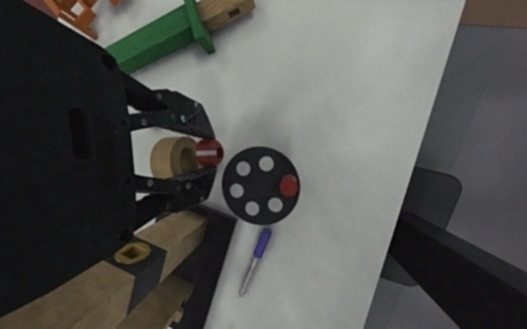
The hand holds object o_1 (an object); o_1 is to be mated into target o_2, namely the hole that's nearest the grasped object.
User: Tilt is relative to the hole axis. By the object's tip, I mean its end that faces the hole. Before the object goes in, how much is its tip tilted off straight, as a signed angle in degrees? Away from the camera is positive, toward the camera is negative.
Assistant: +8°
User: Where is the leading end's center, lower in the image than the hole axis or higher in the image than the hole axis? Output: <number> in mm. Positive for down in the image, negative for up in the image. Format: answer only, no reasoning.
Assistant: -11
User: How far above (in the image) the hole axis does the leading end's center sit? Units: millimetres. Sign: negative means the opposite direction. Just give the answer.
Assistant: 11
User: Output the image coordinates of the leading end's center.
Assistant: (204, 153)
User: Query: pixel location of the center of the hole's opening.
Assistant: (189, 162)
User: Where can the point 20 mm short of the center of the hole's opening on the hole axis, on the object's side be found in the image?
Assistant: (204, 161)
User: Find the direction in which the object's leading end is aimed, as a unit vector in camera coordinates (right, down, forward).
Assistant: [-0.95, 0.01, 0.30]
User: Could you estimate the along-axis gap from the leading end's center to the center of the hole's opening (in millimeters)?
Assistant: 21 mm
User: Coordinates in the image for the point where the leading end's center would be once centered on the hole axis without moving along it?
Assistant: (204, 161)
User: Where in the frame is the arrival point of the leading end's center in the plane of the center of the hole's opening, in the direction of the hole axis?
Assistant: (188, 153)
